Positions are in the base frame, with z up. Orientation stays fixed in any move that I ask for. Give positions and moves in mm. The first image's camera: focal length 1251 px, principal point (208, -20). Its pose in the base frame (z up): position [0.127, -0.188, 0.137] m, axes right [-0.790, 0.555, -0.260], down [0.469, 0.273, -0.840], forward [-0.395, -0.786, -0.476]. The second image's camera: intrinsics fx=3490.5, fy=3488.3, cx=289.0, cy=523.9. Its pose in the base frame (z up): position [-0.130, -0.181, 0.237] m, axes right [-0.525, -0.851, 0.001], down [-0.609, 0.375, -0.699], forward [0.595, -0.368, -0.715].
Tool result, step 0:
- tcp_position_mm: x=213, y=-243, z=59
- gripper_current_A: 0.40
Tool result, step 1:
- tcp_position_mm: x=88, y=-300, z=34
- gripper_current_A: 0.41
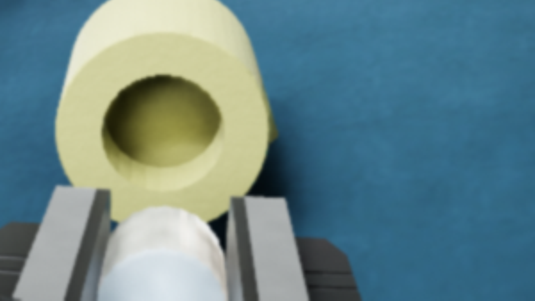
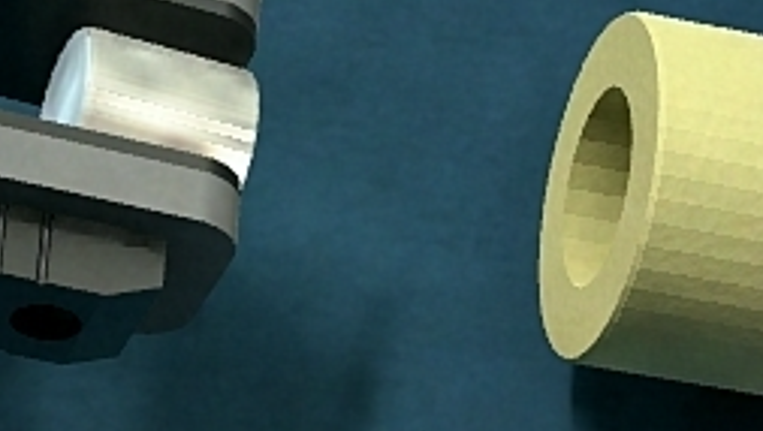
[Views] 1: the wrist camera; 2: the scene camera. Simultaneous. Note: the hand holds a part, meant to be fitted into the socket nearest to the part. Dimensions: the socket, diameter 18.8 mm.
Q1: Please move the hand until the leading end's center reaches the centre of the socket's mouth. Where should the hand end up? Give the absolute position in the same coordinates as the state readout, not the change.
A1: x=70, y=-329, z=30
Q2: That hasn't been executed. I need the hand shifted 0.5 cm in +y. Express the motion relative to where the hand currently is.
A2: x=0, y=5, z=0
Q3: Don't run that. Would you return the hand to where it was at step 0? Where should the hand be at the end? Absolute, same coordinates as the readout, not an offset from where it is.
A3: x=213, y=-243, z=59
